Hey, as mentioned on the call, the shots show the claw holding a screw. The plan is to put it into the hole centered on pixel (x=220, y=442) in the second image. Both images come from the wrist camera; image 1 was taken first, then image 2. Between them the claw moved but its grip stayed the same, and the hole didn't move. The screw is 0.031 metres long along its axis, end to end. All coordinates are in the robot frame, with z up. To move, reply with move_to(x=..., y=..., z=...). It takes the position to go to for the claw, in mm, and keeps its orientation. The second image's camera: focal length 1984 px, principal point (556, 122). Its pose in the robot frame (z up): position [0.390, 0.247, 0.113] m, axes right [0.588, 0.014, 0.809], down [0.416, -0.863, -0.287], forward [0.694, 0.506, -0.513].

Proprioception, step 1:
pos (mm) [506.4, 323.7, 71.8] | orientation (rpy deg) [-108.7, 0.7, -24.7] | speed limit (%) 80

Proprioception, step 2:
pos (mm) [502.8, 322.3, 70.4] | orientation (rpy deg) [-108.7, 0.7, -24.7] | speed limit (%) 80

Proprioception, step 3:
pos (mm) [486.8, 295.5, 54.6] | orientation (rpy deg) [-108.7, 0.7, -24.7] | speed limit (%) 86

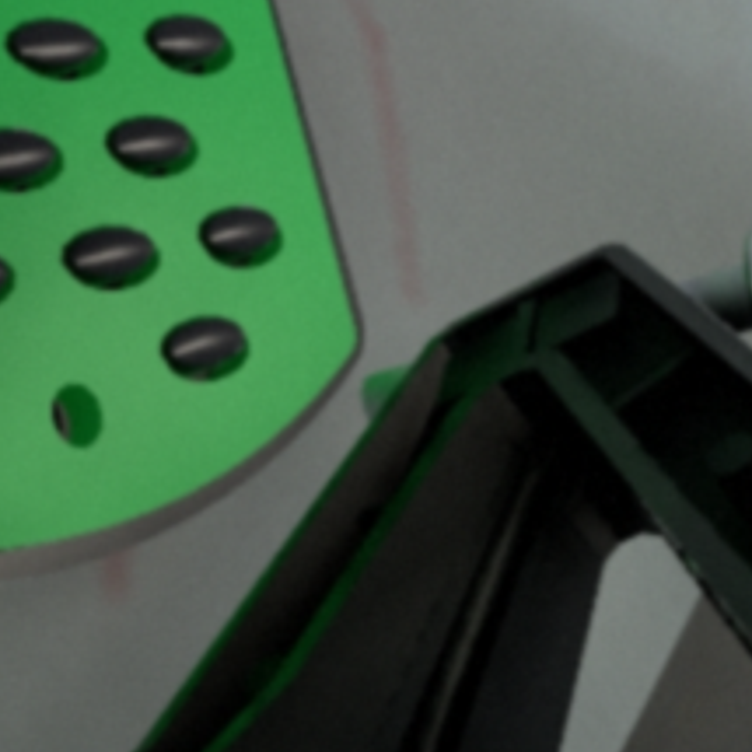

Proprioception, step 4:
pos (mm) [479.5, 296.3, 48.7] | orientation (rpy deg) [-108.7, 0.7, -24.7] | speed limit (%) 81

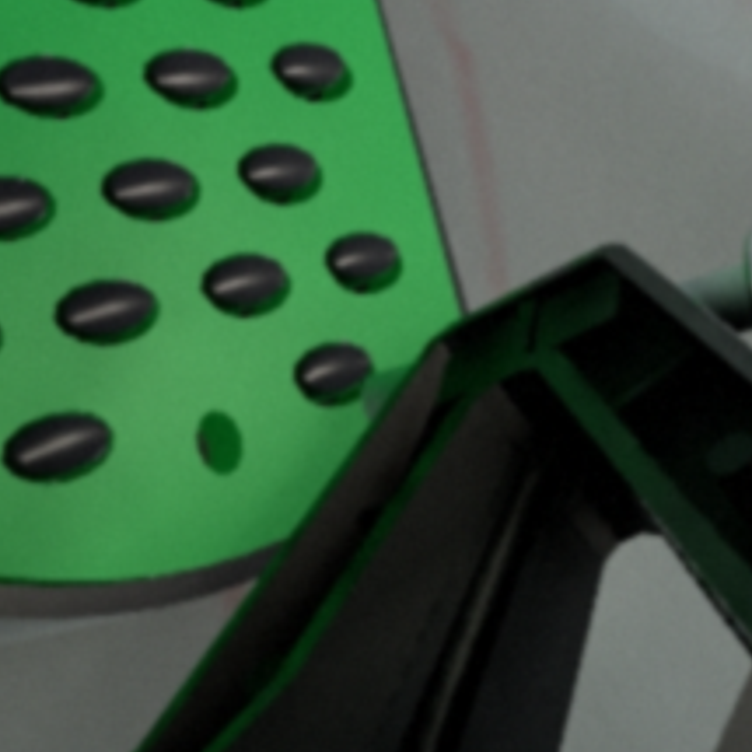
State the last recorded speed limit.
81%

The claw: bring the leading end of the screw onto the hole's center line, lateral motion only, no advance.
move_to(x=478.0, y=295.8, z=48.7)

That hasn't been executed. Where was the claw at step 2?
[502.8, 322.3, 70.4]
